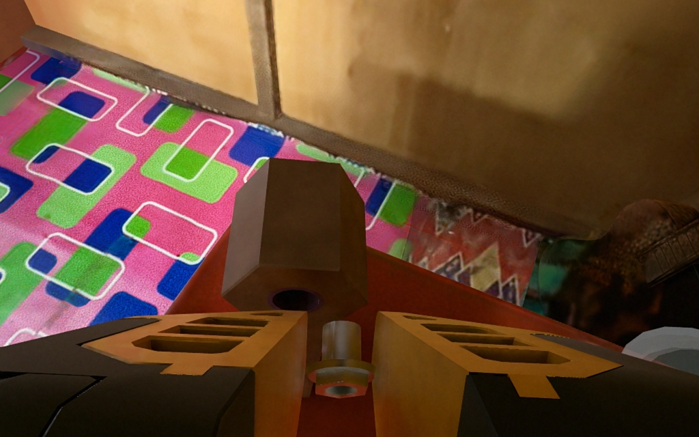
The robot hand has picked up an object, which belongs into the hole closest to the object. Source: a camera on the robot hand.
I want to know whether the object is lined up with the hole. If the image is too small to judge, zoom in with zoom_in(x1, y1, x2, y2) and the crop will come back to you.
zoom_in(240, 237, 440, 437)
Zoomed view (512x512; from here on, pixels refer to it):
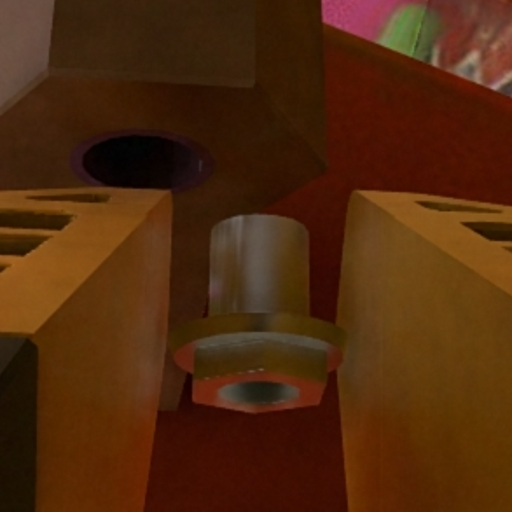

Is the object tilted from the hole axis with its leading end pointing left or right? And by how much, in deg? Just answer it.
0 degrees

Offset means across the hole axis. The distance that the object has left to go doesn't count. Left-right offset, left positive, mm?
-10 mm

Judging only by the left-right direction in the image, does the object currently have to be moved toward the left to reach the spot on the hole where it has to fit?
Yes

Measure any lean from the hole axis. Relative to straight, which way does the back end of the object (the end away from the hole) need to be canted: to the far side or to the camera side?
Camera side

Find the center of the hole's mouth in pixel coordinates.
(142, 164)

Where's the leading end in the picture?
(259, 233)

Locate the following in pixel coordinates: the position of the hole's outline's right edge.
(202, 165)

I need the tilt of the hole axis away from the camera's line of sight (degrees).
62 degrees

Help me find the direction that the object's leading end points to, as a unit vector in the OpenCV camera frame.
[0.00, -0.84, 0.55]

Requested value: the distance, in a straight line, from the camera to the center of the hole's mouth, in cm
11.8 cm

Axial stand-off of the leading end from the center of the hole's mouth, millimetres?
6 mm

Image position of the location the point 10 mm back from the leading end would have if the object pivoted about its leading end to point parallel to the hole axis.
(260, 353)

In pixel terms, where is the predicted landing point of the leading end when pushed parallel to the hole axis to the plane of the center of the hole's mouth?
(259, 165)
